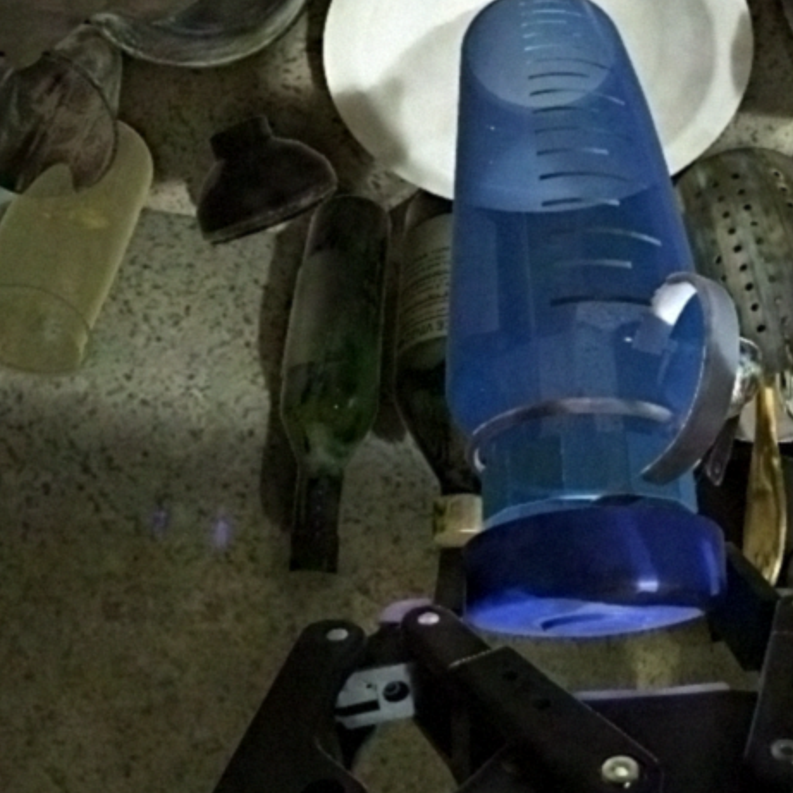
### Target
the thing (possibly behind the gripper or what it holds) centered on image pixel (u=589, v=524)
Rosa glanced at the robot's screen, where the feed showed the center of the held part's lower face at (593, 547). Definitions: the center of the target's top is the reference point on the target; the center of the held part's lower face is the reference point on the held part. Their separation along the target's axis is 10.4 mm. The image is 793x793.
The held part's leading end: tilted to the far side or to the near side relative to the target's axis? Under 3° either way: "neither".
Far side

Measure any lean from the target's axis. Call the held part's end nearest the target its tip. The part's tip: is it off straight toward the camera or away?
Away, by 4.7°.

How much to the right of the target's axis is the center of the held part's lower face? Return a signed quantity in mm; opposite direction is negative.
1

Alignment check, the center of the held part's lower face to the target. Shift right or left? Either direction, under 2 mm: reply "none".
none

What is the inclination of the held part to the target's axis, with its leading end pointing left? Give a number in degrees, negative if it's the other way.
0.1

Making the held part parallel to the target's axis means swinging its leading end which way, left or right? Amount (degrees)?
Right, 0.1°

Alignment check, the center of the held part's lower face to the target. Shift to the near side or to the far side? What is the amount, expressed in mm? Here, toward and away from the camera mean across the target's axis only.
Unclear from this view: probably between 14 mm to the far side and 24 mm to the far side. I'd look again from closer, or from another side.
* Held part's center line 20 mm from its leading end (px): (597, 618)
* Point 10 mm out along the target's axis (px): (591, 556)
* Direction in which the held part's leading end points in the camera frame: [0.00, -0.94, 0.35]
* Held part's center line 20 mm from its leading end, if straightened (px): (597, 618)
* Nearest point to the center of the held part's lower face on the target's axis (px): (591, 557)
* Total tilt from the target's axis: 4.7°
